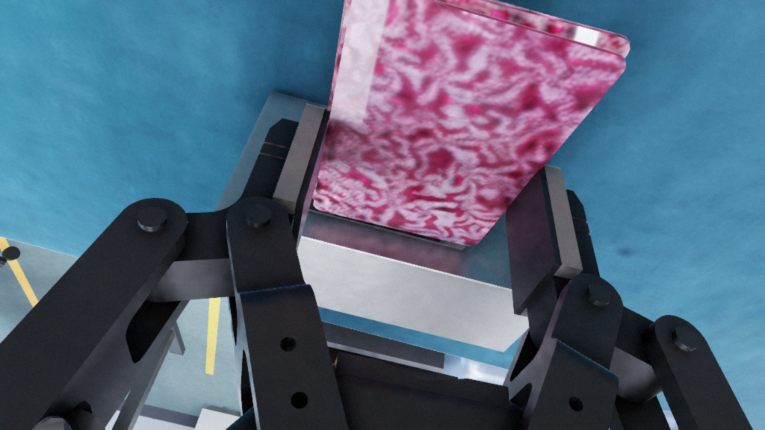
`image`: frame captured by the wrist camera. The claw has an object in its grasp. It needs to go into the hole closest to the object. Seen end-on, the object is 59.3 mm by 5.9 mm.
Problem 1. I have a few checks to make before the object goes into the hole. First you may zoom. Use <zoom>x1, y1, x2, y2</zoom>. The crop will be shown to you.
<zoom>180, 0, 560, 380</zoom>
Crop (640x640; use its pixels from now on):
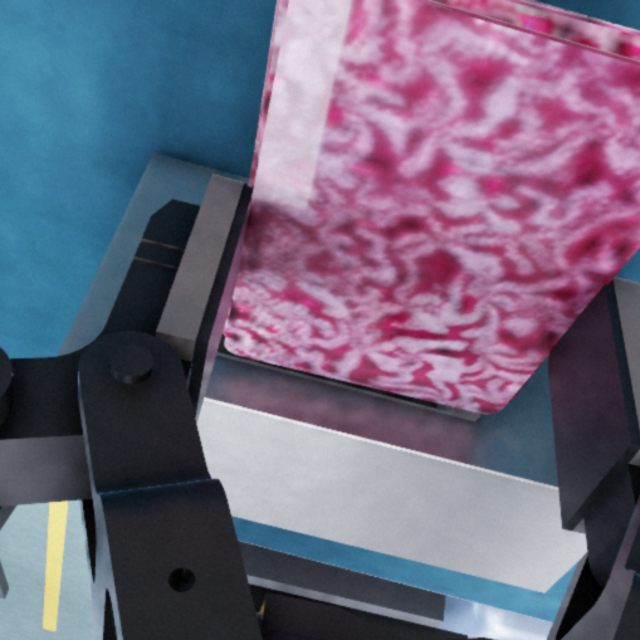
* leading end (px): (363, 373)
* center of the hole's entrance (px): (313, 359)
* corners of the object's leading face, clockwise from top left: (233, 330), (493, 391), (492, 416), (227, 354)
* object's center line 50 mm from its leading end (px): (436, 218)
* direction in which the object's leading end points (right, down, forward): [-0.20, 0.49, 0.85]
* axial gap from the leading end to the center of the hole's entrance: 5 mm
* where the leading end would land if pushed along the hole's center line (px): (358, 386)
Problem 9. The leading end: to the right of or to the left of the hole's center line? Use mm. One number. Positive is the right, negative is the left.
+11
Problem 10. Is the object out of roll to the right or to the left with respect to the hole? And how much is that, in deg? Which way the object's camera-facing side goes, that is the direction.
right, 2°
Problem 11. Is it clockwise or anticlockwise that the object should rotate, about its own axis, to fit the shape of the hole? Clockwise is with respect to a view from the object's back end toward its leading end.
clockwise
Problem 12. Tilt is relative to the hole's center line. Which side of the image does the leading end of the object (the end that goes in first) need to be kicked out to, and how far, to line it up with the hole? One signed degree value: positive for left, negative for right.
-2°
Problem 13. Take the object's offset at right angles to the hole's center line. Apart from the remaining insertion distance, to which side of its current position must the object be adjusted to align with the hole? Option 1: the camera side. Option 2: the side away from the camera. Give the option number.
2
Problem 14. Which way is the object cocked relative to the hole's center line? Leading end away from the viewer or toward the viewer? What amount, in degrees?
away, 6°
